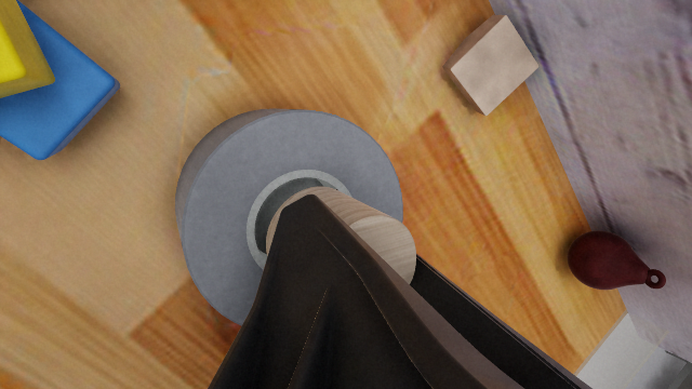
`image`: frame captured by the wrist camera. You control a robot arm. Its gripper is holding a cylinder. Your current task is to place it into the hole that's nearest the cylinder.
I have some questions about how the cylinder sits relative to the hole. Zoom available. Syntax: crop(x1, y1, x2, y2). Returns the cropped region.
crop(230, 140, 430, 340)
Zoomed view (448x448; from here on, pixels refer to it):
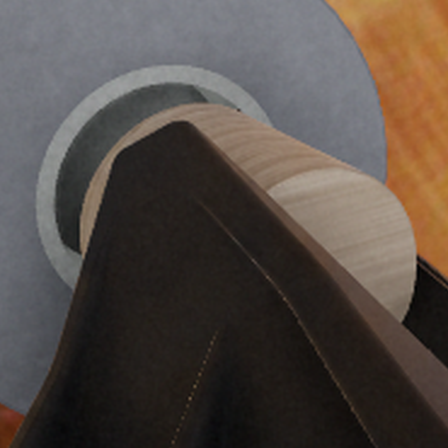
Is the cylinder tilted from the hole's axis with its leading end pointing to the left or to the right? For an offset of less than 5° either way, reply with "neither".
Left
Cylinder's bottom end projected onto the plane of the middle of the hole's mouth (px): (164, 195)
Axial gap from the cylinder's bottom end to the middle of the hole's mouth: 9 mm
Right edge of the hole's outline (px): (269, 182)
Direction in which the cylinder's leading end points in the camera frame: [-0.53, -0.26, 0.81]
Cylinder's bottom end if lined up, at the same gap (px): (189, 212)
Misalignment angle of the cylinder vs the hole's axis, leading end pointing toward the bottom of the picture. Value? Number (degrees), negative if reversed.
-5
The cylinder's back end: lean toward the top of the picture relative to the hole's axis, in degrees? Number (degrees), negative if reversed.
-5
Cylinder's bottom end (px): (186, 213)
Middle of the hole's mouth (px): (167, 194)
